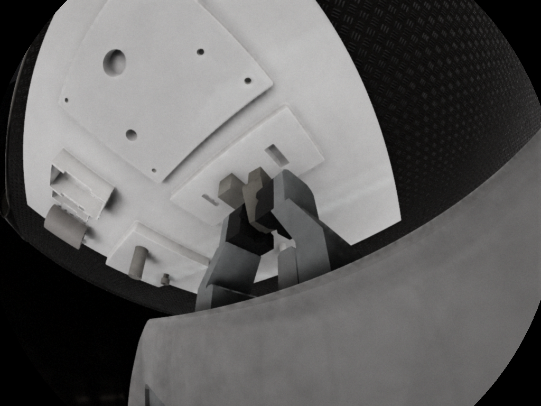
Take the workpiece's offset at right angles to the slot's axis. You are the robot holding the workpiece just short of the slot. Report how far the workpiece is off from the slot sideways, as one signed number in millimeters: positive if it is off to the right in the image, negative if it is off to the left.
-8.6 mm

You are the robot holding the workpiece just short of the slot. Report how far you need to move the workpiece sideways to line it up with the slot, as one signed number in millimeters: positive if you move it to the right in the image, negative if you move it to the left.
+8.6 mm

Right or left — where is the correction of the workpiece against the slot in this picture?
Right

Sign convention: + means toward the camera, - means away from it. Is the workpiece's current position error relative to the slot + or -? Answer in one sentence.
The error is +.

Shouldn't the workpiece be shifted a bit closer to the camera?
No
